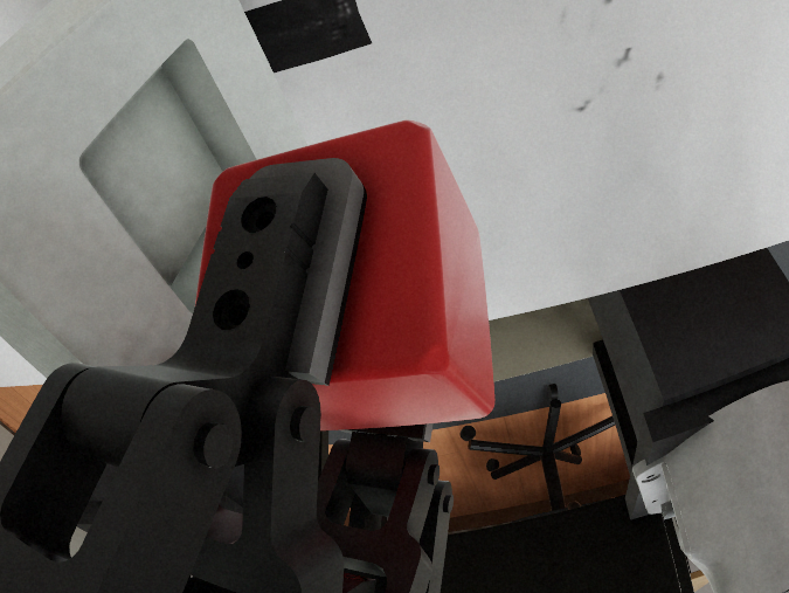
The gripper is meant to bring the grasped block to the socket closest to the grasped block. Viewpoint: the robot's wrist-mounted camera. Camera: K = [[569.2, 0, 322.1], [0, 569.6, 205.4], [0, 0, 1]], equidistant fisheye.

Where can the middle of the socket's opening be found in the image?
[189, 173]
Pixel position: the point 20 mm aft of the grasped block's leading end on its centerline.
[339, 299]
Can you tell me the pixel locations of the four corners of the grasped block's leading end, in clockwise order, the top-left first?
[210, 169], [309, 260], [302, 431], [180, 388]
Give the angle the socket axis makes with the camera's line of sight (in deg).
49
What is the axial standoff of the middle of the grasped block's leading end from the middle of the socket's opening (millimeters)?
23.1
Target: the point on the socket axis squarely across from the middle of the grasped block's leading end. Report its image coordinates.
[264, 165]
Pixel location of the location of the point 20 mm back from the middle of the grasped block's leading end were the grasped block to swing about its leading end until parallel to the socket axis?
[338, 315]
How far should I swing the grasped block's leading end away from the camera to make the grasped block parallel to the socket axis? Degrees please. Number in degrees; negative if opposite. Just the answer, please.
4
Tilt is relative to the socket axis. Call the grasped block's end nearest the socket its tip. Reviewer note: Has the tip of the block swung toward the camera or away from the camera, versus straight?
The tip has swung 4° toward the camera.
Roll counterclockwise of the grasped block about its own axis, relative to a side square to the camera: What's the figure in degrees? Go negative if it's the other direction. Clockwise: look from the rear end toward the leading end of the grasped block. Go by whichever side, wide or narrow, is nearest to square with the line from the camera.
-24
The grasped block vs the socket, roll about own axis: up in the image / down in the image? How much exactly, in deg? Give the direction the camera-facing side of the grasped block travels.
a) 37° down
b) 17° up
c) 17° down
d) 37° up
c
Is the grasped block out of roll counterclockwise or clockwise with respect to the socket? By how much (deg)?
17° counterclockwise
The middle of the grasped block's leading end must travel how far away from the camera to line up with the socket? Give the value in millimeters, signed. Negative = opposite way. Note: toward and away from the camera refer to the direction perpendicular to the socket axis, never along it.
4.3
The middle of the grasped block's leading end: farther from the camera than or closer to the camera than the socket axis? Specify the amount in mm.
4.3 mm closer
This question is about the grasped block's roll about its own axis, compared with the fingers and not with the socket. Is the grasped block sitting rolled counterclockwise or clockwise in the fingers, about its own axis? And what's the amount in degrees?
2° counterclockwise
